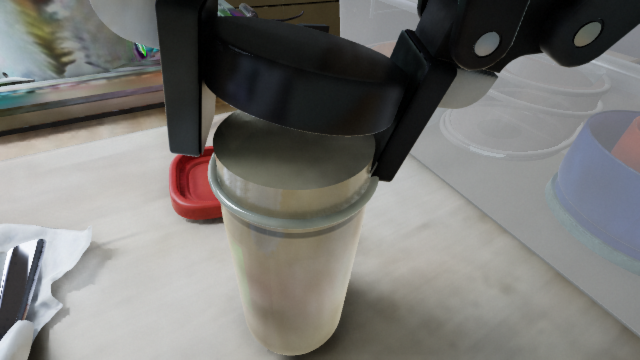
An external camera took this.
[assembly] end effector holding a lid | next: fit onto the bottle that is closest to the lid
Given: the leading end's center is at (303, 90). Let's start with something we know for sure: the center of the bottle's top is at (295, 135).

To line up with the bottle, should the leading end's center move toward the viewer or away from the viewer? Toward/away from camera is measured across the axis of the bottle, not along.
Toward

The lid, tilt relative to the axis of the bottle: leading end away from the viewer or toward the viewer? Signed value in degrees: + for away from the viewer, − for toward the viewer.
-7

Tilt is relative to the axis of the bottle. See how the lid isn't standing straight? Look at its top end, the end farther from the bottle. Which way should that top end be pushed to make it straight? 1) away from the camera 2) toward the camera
2

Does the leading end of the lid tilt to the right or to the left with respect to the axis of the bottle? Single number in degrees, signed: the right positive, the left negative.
-10
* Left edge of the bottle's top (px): (213, 132)
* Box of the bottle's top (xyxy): [213, 98, 375, 190]
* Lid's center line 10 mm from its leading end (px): (311, 50)
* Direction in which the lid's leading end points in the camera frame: [-0.24, 0.80, 0.55]
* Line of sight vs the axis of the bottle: 57°
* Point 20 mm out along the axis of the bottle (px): (296, 64)
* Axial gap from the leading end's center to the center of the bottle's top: 12 mm
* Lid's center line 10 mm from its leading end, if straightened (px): (304, 51)
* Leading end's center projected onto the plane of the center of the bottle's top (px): (301, 128)
